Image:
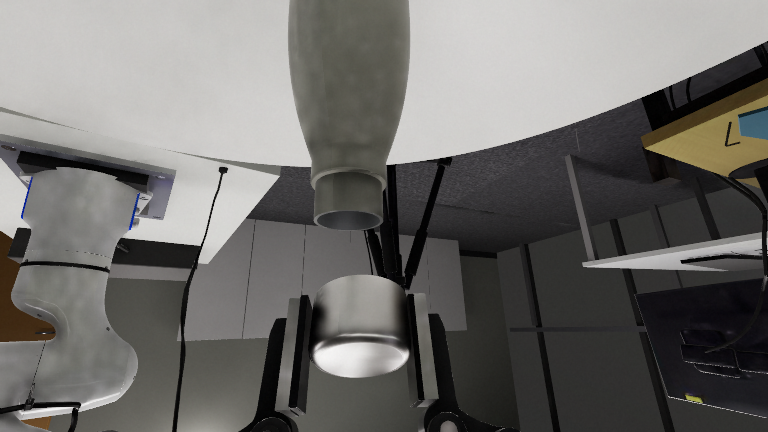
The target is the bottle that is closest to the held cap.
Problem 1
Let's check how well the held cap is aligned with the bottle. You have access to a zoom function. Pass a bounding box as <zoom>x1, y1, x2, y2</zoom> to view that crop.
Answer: <zoom>270, 170, 490, 390</zoom>
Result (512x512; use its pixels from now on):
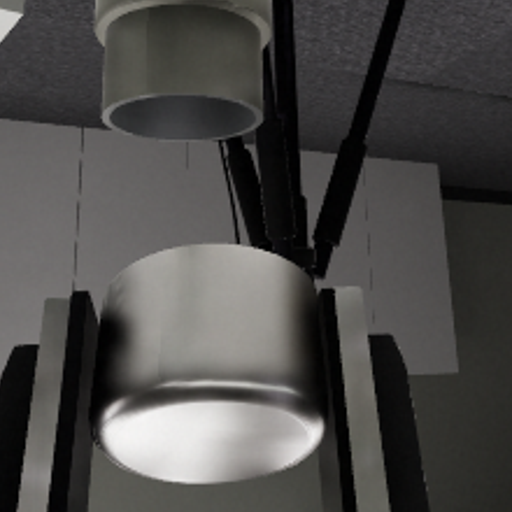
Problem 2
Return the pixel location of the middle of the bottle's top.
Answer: (183, 120)
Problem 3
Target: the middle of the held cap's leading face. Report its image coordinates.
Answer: (211, 300)
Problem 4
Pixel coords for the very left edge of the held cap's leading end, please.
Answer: (104, 301)
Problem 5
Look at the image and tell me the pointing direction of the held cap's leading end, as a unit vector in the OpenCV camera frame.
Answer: [-0.05, -0.69, 0.72]
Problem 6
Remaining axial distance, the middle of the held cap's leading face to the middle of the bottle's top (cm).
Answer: 3.51 cm
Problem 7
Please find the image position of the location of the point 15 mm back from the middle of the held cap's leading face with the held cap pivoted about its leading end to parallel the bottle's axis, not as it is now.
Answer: (211, 387)
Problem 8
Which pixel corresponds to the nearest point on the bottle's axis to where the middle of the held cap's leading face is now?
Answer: (181, 301)
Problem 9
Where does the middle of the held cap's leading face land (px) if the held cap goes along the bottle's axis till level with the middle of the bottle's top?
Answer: (211, 119)
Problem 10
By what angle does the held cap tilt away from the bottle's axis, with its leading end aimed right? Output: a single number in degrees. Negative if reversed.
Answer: 0
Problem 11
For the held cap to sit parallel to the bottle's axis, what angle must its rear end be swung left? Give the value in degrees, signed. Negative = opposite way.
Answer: 0
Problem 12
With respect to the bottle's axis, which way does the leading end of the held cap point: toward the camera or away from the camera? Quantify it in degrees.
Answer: 28° away
